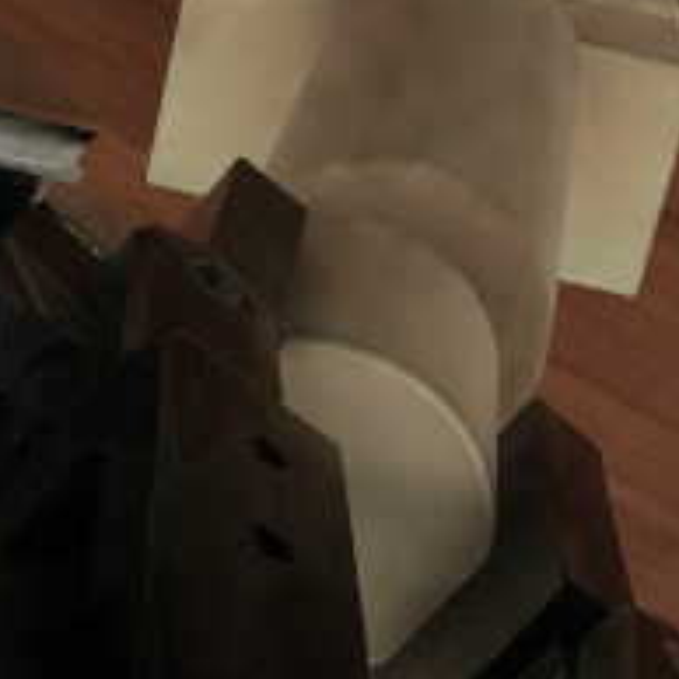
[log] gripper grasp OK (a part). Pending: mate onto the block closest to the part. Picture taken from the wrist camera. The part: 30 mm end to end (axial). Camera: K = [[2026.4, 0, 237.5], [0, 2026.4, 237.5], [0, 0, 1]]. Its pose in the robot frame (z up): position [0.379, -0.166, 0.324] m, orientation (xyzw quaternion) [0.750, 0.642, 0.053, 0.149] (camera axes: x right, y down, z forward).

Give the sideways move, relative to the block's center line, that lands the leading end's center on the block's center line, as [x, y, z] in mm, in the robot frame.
[-1.7, 3.9, 0.0]
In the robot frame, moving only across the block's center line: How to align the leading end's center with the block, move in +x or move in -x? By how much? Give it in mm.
-x, 1.7 mm
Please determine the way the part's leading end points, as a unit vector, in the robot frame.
[-0.03, 0.02, -1.00]
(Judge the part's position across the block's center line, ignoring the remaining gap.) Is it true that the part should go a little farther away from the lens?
No
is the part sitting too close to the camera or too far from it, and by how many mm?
too far from the camera, 2.8 mm
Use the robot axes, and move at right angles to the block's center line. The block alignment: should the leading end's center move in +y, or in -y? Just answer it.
+y
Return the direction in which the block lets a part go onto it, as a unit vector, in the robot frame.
[0.00, 0.00, -1.00]
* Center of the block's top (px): (379, 324)
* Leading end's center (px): (337, 364)
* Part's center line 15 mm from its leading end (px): (323, 432)
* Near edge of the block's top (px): (406, 160)
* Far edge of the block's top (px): (353, 480)
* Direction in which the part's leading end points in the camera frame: [0.12, -0.32, 0.94]
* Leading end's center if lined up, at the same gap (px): (377, 341)
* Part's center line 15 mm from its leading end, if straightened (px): (325, 428)
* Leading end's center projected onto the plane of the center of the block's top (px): (340, 347)
